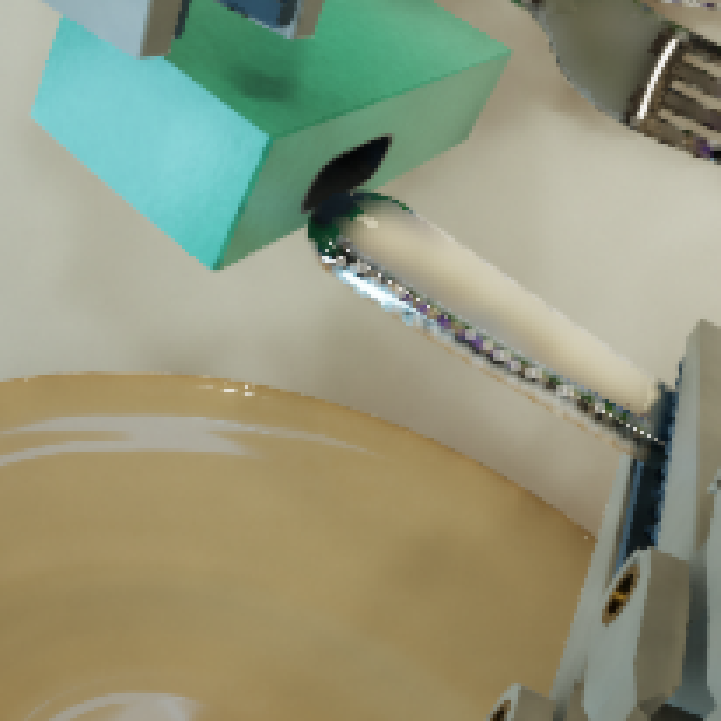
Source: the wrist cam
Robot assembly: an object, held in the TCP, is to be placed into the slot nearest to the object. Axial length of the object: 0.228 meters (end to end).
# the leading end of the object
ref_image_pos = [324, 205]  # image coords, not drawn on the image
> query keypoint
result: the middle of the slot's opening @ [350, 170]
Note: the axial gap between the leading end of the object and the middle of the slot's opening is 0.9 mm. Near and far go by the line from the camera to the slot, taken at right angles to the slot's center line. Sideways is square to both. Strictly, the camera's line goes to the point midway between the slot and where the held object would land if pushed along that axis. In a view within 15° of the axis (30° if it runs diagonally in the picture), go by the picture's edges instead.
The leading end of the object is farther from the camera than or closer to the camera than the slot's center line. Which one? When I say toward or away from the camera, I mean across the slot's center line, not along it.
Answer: Closer
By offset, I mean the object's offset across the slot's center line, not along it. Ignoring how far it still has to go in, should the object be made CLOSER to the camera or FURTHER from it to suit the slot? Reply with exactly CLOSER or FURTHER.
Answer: FURTHER
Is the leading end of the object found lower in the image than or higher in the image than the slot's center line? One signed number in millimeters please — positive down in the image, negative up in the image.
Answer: 6.4
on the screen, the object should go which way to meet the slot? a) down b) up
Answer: b
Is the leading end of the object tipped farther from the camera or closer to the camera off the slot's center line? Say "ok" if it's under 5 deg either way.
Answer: ok
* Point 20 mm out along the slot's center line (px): [461, 245]
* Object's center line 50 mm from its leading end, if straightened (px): [621, 403]
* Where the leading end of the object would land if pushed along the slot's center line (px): [319, 201]
